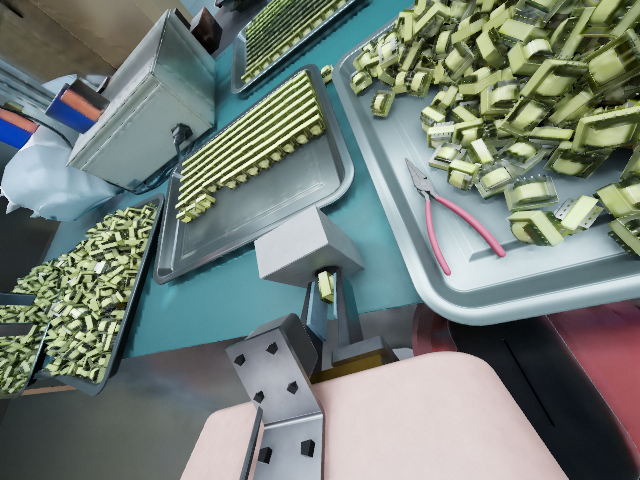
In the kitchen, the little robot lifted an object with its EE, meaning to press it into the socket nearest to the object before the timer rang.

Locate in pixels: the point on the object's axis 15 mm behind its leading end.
x=332, y=293

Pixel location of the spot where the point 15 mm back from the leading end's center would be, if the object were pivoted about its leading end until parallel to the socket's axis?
x=334, y=293

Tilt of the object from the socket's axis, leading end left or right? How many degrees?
Right, 5°

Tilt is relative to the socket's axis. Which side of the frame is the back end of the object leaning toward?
Left

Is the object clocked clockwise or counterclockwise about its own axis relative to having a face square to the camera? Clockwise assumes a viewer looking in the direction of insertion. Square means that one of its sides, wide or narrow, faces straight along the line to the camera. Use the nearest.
Counterclockwise

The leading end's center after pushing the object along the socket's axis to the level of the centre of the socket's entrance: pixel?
x=326, y=270

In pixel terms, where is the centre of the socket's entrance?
x=327, y=271

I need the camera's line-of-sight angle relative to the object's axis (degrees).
63°

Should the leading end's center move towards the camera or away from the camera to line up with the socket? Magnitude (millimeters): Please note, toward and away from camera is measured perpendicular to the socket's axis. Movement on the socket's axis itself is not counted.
Unclear from this view: somewhere between 1.0 mm towards and 11.0 mm away. A closer look or another angle would help.

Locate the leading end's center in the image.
x=329, y=277

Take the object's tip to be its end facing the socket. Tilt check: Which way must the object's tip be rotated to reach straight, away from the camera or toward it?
The tip must be rotated 9° toward the camera.

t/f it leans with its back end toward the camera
true
